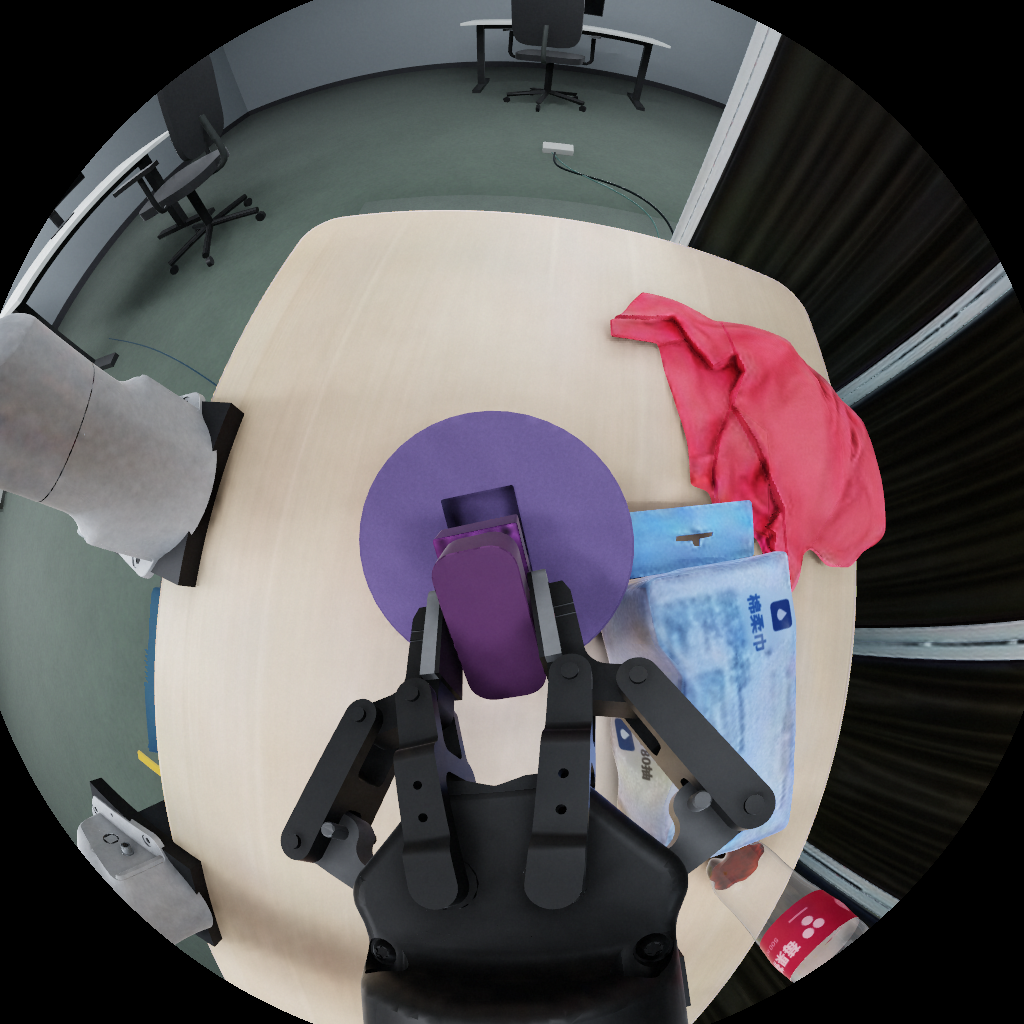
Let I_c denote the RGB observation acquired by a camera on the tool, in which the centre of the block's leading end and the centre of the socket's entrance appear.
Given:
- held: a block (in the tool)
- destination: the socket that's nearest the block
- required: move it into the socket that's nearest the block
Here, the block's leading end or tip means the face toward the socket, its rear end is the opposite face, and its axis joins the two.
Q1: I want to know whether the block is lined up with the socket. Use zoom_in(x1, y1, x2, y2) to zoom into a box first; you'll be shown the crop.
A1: zoom_in(390, 420, 660, 690)
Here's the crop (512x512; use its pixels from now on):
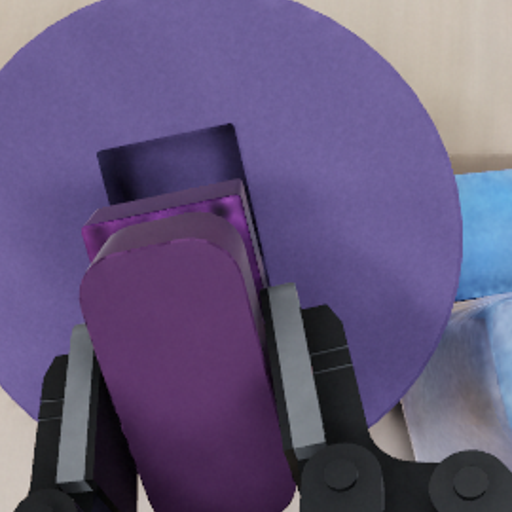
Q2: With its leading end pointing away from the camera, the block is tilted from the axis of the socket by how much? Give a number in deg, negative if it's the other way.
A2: 0
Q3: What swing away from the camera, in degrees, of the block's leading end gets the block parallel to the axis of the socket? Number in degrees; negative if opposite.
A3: 0
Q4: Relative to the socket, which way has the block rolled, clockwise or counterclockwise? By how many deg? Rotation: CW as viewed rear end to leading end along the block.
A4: Counterclockwise, 1°
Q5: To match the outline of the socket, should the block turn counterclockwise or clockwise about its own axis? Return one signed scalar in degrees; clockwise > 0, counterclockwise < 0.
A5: 1
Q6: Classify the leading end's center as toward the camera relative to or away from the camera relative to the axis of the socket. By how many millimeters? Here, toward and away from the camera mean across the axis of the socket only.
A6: Away, 3 mm
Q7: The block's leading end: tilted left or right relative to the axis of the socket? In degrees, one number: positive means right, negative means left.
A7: 0
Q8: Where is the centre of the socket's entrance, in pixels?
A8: (194, 261)
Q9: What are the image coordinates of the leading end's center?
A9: (204, 328)
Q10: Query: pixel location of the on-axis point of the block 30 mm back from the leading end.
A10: (193, 396)
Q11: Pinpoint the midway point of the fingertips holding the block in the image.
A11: (196, 356)
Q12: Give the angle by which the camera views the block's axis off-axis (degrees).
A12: 25°
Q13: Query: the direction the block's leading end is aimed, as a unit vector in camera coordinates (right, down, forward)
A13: [0.03, -0.21, 0.98]
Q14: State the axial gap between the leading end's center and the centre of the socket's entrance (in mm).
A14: 34 mm
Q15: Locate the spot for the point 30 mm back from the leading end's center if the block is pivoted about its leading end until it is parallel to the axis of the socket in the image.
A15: (192, 395)
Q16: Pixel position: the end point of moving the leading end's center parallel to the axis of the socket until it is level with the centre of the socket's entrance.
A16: (213, 275)
